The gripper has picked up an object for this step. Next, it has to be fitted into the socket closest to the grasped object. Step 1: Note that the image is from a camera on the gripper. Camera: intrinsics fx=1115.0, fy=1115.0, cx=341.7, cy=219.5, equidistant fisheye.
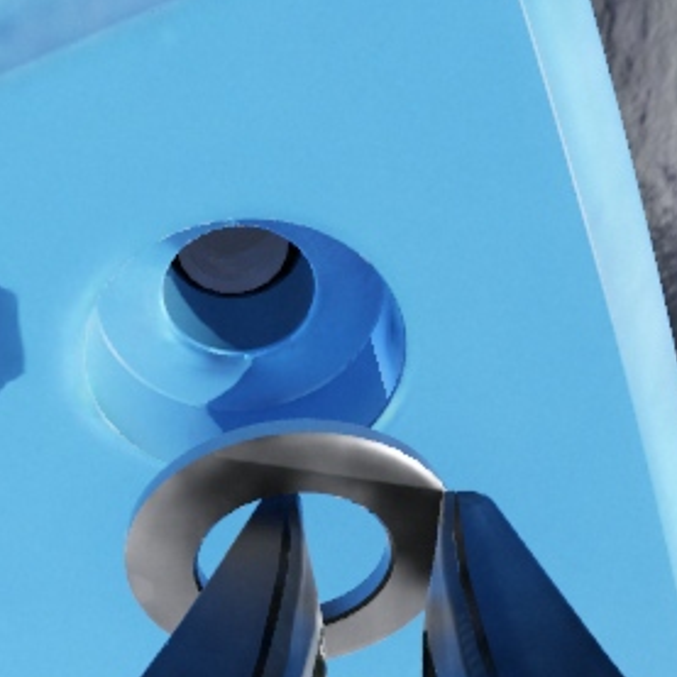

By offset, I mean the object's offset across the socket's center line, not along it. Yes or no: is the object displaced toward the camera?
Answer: Yes

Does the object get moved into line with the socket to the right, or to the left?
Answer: left
